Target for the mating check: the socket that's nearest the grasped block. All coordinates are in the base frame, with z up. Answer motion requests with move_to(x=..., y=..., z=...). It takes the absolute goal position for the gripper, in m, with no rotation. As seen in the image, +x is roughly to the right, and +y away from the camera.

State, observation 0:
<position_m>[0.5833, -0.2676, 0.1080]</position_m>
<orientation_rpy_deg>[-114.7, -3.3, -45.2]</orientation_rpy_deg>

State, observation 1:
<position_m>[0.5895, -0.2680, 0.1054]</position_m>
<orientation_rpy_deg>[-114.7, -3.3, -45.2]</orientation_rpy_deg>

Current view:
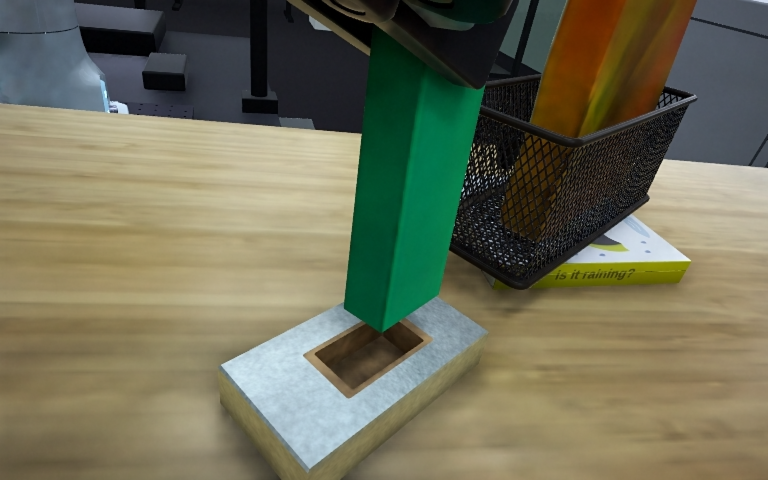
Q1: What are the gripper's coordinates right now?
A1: [0.5895, -0.2680, 0.1054]
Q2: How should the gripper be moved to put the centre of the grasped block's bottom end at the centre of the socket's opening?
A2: move_to(x=0.5841, y=-0.2744, z=0.0923)
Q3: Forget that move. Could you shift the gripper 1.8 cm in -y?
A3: move_to(x=0.5895, y=-0.2860, z=0.1054)
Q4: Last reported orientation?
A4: [-114.7, -3.3, -45.2]
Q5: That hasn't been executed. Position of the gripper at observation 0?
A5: [0.5833, -0.2676, 0.1080]
